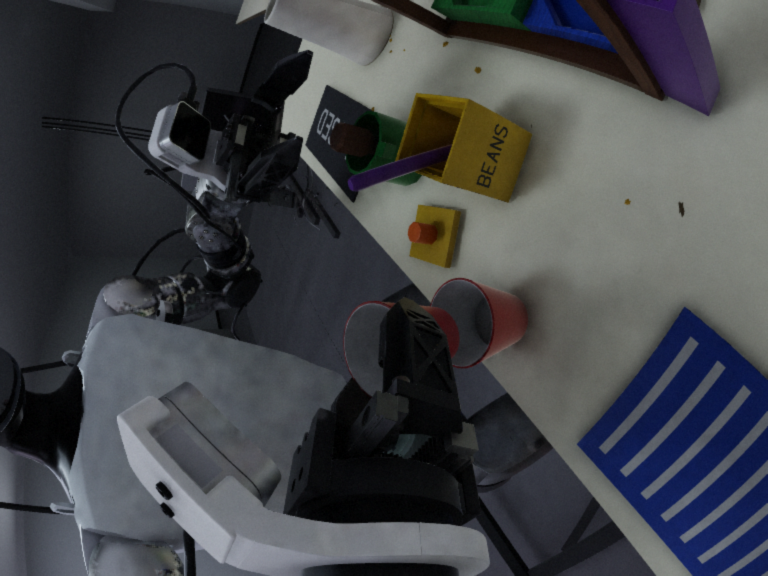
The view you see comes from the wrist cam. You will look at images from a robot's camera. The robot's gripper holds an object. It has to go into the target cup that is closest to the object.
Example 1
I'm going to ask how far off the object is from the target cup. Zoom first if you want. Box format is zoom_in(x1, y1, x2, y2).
zoom_in(350, 220, 580, 450)
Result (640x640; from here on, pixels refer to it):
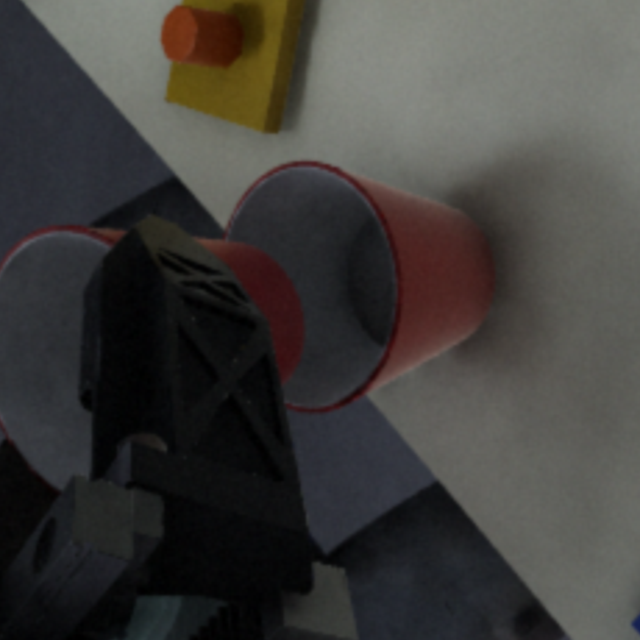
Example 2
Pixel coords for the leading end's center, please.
[237, 321]
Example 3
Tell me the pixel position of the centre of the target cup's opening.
[301, 287]
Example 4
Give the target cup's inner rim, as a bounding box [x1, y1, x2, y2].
[221, 168, 392, 404]
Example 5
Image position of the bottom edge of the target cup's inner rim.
[310, 406]
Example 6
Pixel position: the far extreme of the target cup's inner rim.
[221, 296]
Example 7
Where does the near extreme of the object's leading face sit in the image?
[304, 313]
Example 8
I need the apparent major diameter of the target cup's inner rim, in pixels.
237 px
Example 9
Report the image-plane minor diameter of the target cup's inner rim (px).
170 px
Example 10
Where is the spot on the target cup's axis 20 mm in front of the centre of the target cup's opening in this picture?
[232, 293]
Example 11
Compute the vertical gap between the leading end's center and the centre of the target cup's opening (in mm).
6.5 mm
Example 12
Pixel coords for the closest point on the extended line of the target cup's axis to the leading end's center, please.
[279, 289]
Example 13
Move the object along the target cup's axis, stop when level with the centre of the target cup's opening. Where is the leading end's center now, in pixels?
[258, 319]
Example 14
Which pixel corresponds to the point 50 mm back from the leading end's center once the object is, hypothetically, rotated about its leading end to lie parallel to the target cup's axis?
[42, 339]
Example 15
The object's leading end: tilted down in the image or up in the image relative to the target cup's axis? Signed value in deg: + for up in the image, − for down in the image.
7
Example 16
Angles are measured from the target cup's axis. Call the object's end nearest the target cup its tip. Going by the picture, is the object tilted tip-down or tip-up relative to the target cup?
tip-up
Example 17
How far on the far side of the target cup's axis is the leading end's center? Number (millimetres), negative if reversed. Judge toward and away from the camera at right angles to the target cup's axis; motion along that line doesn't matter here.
13.8
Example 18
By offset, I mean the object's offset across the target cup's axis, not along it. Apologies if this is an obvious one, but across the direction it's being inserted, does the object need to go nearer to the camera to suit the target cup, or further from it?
nearer
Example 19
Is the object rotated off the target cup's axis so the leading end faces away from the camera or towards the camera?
away
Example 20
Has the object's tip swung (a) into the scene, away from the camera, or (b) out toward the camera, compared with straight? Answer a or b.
a
